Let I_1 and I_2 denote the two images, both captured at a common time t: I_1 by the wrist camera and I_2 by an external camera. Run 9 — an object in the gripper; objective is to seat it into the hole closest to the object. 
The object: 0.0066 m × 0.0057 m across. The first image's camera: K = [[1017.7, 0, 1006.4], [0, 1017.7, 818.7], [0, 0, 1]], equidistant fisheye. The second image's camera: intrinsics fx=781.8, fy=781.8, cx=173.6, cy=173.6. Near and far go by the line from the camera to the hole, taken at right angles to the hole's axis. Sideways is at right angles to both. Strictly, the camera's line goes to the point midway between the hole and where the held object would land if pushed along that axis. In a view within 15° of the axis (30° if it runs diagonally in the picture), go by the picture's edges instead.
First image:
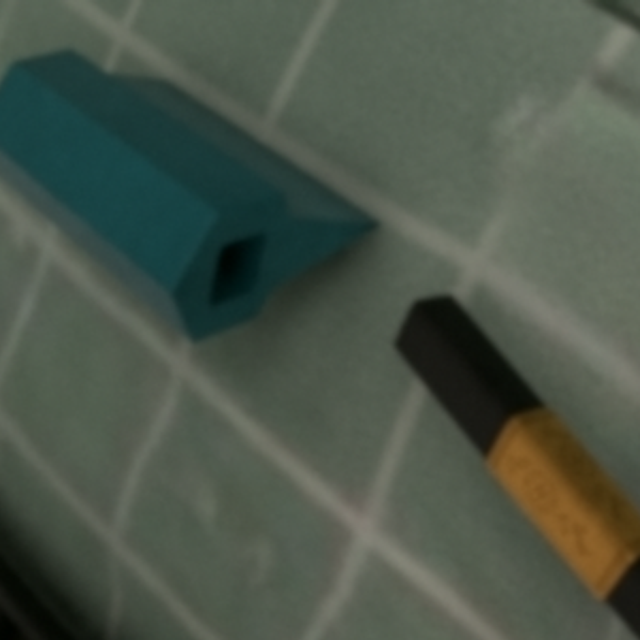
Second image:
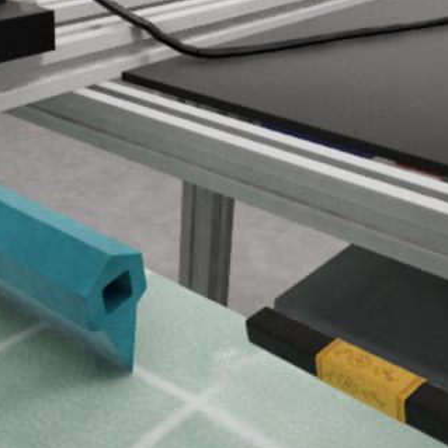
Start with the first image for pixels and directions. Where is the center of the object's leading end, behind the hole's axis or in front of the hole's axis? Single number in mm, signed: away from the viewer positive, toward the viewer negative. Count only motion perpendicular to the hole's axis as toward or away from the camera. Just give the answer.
-5
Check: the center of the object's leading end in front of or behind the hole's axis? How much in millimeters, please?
In front, 5 mm
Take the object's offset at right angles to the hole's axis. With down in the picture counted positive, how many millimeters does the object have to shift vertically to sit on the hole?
7 mm
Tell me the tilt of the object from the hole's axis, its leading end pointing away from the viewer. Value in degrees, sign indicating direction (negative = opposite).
2
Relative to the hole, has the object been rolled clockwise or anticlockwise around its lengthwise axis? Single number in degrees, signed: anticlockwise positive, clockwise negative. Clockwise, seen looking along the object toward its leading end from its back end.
-2
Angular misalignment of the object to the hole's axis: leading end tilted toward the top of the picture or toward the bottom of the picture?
Up
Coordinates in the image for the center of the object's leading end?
(419, 316)
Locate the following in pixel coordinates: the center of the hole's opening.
(237, 269)
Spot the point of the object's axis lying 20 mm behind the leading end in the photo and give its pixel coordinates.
(530, 450)
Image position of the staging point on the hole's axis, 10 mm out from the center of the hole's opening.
(287, 307)
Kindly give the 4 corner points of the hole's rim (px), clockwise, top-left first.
(219, 245), (268, 230), (254, 291), (207, 309)
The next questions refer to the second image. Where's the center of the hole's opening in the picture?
(117, 292)
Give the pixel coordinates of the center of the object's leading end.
(256, 323)
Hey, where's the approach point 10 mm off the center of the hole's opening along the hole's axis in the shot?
(152, 310)
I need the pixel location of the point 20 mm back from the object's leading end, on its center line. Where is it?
(337, 363)
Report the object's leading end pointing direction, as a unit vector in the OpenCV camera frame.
[-0.64, -0.21, 0.74]
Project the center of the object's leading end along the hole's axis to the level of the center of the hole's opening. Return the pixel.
(146, 269)
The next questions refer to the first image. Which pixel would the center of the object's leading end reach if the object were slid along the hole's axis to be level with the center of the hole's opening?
(255, 198)
